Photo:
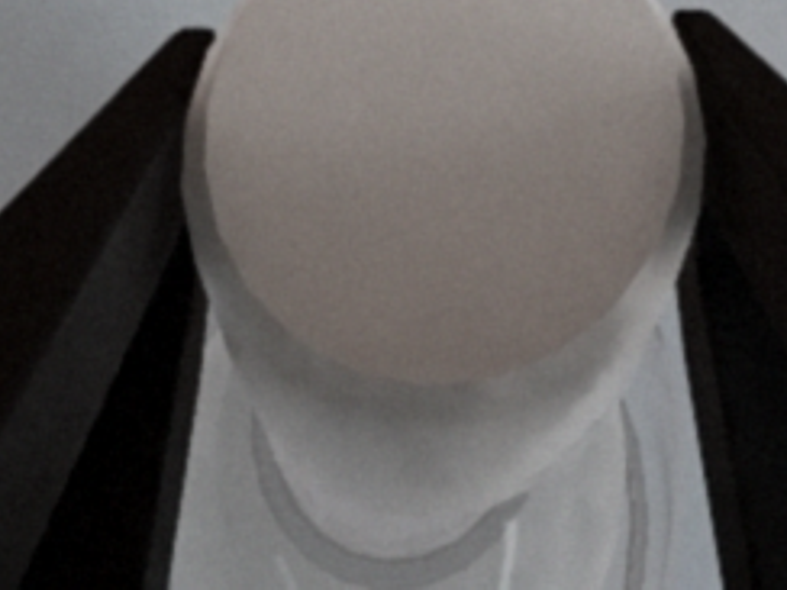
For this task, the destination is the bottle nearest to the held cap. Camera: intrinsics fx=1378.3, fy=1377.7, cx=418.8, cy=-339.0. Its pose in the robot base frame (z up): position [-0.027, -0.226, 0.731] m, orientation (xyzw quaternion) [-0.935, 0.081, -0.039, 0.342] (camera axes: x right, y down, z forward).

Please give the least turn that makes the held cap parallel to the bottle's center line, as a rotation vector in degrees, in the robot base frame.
[0, 1, 0]

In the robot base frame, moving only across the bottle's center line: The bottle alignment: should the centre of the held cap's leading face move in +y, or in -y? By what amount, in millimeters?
+y, 4.3 mm

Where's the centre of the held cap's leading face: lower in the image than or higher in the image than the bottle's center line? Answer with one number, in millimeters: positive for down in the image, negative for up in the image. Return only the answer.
3.8

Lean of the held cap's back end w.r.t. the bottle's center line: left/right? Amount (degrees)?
left, 1°

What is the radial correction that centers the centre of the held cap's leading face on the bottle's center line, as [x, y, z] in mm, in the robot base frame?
[-2.2, 4.3, 0.0]

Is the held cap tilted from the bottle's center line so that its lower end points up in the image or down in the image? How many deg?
0°

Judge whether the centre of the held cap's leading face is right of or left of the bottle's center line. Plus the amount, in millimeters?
right, 2.9 mm

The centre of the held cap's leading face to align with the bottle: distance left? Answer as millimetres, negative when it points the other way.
2.9

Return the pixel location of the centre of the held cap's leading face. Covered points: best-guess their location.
(439, 254)

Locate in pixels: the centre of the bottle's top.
(400, 346)

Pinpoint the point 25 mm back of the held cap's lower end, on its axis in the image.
(442, 140)

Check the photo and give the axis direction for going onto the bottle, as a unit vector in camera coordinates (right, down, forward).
[-0.02, 0.65, 0.76]

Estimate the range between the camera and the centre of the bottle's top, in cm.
16.9 cm

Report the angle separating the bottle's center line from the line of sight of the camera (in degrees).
14°

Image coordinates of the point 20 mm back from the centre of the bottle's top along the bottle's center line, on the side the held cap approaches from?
(402, 291)

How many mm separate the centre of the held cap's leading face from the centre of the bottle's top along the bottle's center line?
Can't tell exactly when looking along the axis: about 41 to 59 mm. A side view would settle it.

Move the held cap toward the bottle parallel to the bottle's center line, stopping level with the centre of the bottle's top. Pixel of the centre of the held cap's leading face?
(427, 384)

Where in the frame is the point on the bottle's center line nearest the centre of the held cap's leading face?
(404, 207)
